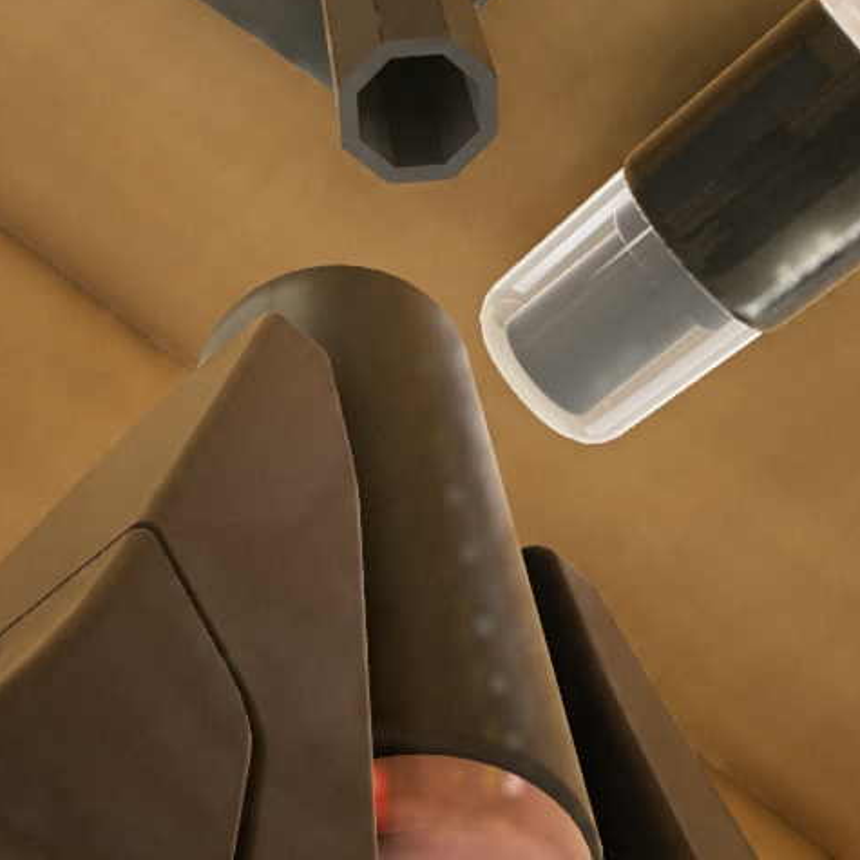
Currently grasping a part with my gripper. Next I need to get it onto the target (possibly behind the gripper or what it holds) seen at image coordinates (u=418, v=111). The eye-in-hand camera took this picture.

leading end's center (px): (333, 390)
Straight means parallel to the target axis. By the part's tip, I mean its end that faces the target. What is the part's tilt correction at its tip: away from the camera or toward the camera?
The tip needs 6° toward the camera.
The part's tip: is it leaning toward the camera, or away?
away
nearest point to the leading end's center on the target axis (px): (469, 336)
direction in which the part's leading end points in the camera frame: [-0.06, -0.42, 0.91]
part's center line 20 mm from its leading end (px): (359, 574)
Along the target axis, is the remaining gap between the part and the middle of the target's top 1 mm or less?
no
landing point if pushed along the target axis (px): (309, 157)
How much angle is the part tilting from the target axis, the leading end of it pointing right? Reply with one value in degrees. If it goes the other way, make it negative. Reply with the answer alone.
-1
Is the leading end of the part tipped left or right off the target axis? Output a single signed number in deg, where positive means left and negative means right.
1
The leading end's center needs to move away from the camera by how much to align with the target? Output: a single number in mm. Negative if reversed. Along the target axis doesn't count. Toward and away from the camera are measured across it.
-2.3
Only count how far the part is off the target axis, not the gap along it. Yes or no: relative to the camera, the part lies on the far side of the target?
Yes
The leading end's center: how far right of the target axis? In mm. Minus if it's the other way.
-8.8
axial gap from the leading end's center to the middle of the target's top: 31.6 mm
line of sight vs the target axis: 26 deg
